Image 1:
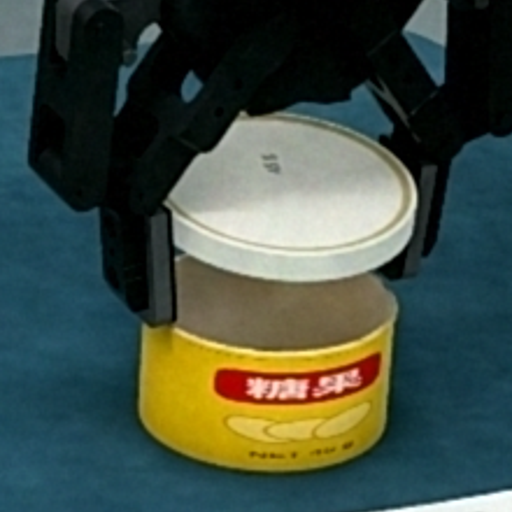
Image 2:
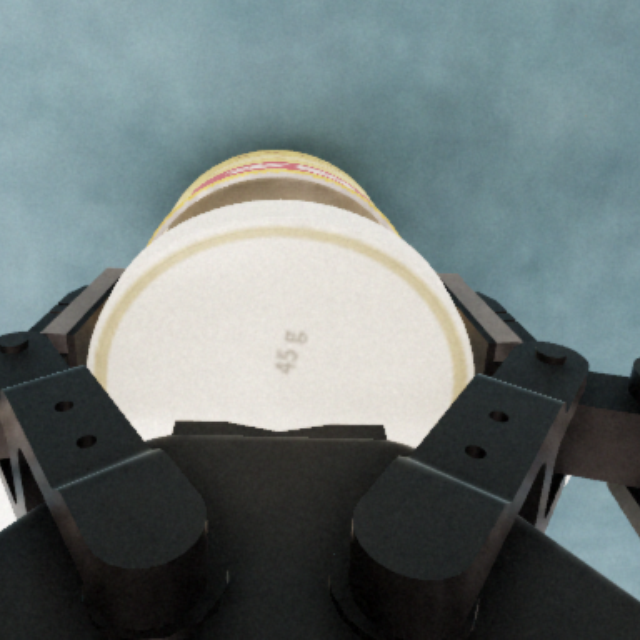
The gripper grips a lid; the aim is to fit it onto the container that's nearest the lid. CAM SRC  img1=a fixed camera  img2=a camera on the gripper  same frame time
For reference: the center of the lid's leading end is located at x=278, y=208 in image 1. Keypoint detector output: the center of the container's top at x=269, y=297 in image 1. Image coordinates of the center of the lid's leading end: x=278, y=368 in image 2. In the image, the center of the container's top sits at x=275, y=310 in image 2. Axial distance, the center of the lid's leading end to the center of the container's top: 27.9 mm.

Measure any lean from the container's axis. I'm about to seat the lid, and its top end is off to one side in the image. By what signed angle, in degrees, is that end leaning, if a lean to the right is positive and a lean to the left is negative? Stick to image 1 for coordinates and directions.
3°
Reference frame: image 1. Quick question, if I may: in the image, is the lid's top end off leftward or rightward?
It is off 3° rightward.
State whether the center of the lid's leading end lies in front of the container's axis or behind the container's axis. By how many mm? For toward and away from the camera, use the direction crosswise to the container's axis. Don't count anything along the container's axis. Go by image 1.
In front, 0.6 mm
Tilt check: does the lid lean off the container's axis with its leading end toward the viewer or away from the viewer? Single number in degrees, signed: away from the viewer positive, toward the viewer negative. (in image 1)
7
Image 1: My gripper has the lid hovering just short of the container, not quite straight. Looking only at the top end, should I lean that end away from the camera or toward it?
Away from the camera.
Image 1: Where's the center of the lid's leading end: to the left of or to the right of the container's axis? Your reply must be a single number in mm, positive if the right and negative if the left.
0.8
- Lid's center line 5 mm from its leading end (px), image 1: x=280, y=192
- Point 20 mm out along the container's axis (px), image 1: x=273, y=232
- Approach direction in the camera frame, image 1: [-0.09, 0.88, 0.46]
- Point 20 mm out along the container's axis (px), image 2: x=275, y=347
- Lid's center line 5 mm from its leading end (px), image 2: x=278, y=383
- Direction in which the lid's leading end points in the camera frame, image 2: [0.03, -0.41, 0.91]
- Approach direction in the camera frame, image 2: [0.02, -0.29, 0.96]
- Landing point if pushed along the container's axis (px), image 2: x=276, y=314
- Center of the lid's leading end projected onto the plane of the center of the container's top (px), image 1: x=272, y=298
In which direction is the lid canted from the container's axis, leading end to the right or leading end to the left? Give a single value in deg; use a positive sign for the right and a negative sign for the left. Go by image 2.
1
